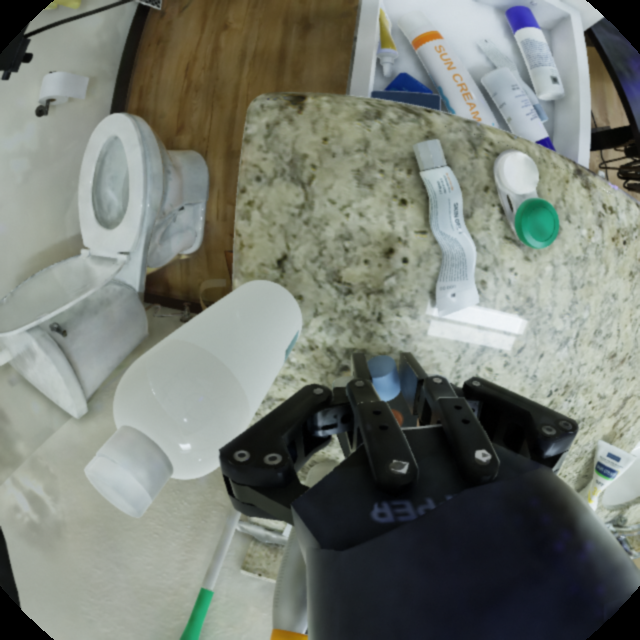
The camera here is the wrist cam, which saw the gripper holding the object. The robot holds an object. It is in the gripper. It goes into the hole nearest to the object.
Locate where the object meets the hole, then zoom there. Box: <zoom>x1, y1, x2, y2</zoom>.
<zoom>290, 320, 430, 460</zoom>
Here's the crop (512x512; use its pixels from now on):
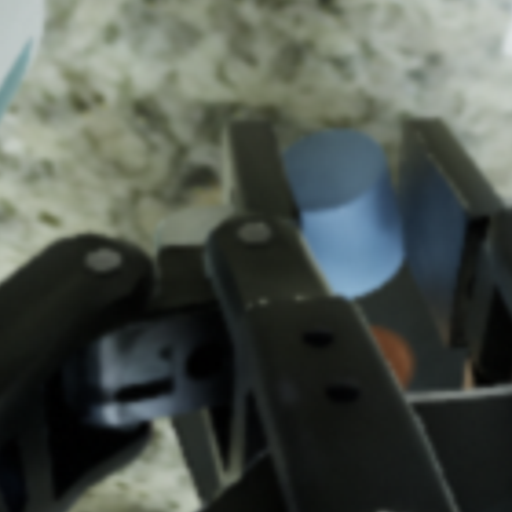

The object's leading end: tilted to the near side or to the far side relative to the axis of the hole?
far side

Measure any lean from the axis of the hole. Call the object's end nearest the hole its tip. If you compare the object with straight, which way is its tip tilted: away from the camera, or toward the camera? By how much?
Away from the camera, 9 degrees
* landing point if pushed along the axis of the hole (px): (362, 329)

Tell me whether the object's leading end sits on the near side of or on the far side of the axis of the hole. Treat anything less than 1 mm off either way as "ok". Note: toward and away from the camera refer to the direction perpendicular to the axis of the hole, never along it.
far side

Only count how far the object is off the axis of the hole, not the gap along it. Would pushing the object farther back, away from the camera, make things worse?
Yes
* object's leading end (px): (346, 253)
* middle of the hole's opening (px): (345, 372)

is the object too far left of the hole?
no

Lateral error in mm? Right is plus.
4.5 mm

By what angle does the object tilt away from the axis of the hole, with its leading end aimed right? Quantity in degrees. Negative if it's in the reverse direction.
+2
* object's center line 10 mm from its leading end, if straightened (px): (336, 206)
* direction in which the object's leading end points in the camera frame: [0.32, 0.83, 0.46]
